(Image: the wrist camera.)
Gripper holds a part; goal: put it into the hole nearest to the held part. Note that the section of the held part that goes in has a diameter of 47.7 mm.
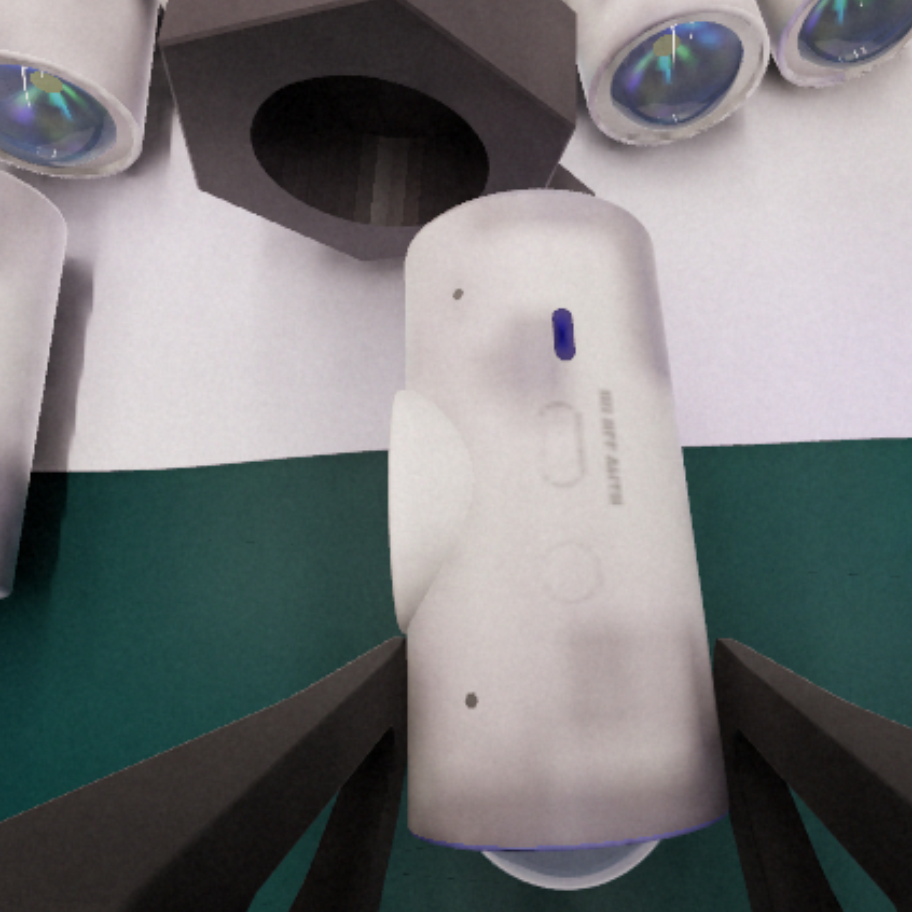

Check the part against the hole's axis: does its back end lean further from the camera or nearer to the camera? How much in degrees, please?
nearer, 1°

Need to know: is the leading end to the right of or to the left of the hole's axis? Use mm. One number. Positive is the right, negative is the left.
33

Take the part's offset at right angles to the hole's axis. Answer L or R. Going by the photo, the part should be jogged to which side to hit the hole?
L

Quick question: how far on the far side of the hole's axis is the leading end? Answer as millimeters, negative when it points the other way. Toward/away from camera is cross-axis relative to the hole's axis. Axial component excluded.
-8

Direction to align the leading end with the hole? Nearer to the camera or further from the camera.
further

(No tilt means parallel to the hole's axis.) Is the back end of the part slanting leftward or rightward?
It slants rightward.

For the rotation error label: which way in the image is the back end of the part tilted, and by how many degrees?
Right, 5°
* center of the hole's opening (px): [373, 162]
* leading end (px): [529, 260]
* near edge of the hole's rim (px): [365, 76]
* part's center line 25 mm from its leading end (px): [537, 379]
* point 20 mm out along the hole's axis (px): [363, 245]
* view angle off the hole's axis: 54°
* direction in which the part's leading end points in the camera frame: [-0.06, -0.94, 0.34]
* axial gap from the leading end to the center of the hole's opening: 25 mm
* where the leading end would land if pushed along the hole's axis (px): [532, 154]
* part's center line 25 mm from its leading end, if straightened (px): [526, 380]
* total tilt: 5°
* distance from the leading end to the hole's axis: 34 mm
